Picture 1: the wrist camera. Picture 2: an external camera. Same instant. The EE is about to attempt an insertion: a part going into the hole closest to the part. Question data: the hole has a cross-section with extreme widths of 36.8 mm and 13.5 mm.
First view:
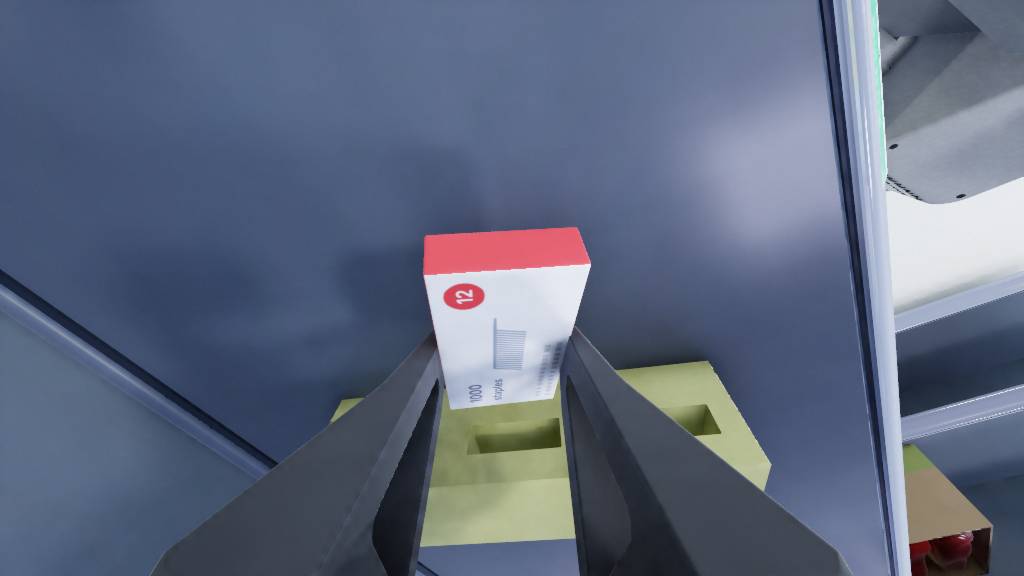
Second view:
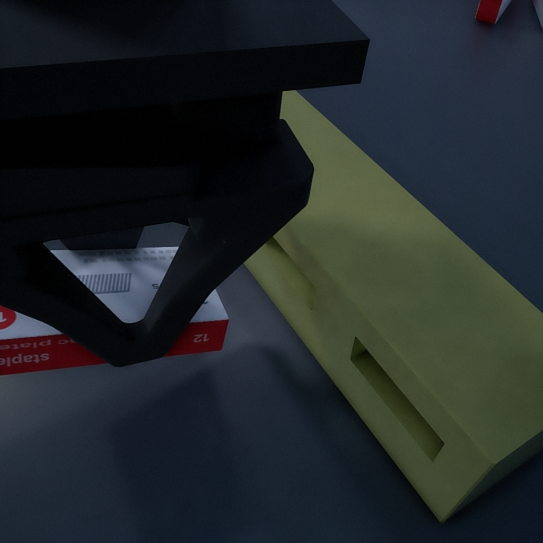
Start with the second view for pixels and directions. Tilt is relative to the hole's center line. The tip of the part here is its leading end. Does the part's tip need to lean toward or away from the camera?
It needs to lean toward the camera.
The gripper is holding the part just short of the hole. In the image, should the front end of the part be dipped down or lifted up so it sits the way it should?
up
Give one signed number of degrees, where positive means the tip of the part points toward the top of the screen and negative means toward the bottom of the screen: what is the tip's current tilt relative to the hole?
-21
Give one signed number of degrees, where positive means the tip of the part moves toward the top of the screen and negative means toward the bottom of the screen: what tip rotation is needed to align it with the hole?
21
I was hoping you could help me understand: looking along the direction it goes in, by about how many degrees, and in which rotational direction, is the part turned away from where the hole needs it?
8° counterclockwise
